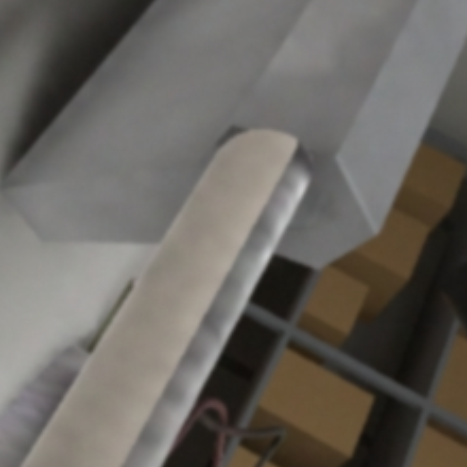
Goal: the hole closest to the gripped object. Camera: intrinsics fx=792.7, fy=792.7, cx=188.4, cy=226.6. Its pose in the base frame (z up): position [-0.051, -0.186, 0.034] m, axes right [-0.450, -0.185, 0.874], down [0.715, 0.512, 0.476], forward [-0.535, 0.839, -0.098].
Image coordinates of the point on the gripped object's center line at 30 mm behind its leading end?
(105, 430)
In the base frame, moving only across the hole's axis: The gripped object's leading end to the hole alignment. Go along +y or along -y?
+y
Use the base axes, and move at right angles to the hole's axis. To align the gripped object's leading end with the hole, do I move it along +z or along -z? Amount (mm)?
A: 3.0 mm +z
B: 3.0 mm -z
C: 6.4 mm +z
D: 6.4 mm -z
A
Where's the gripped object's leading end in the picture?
(268, 147)
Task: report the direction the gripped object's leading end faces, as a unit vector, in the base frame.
[-1.00, 0.01, -0.01]
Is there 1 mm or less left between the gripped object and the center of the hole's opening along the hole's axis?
Yes
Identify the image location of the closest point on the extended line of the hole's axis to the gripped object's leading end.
(275, 207)
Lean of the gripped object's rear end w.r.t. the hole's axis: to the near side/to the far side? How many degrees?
Near side, 1°
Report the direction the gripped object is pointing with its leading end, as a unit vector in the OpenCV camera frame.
[0.44, -0.72, 0.54]
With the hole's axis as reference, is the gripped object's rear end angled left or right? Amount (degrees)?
Right, 1°
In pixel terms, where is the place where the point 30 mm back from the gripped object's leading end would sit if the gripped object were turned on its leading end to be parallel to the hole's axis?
(99, 429)
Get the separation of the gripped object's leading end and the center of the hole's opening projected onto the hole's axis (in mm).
0.7 mm
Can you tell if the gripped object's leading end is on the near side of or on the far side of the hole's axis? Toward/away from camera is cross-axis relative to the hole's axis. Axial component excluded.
Near side
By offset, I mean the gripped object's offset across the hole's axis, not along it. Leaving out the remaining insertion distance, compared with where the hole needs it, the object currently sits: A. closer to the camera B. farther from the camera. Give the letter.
A
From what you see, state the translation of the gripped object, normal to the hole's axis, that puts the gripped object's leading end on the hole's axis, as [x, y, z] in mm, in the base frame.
[0.0, 7.5, 3.0]
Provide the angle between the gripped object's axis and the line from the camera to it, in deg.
49°
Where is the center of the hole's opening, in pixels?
(278, 202)
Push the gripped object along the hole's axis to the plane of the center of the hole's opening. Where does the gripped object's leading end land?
(271, 142)
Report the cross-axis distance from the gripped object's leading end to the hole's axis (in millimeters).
8.1 mm
